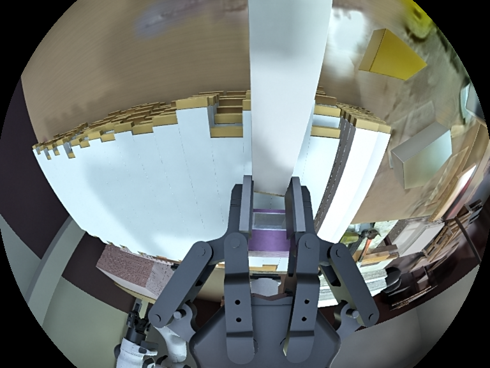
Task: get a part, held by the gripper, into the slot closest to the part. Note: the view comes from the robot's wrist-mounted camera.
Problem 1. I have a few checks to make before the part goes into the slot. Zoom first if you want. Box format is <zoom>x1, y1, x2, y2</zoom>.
<zoom>200, 110, 370, 280</zoom>
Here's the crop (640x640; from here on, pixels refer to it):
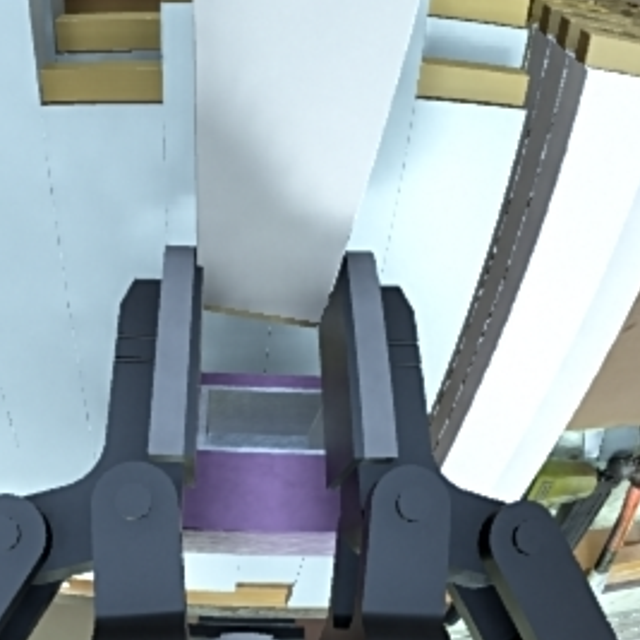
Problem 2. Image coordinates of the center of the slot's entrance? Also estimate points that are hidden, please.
(268, 419)
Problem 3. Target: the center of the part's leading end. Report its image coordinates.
(259, 308)
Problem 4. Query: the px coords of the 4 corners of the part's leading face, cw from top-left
(203, 288), (318, 307), (316, 329), (198, 310)
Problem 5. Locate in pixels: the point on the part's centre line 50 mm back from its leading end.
(288, 119)
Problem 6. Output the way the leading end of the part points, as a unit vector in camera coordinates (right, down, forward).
[0.04, 0.52, 0.85]
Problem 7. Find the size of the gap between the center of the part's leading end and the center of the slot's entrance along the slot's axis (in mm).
21.9 mm
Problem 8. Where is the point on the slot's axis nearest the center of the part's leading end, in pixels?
(280, 380)
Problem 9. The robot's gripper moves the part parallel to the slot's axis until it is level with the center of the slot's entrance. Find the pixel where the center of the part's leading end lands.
(251, 356)
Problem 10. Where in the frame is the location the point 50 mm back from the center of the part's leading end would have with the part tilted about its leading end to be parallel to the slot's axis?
(285, 120)
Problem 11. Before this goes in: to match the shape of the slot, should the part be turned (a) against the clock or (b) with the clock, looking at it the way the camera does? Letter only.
a
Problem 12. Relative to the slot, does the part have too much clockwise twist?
Yes.
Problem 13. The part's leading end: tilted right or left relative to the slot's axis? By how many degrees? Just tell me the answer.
0°
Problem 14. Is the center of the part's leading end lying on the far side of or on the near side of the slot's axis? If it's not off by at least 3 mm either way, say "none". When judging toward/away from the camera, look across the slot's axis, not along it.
far side
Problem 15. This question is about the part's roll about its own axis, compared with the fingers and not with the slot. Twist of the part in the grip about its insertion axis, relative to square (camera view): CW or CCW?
CW
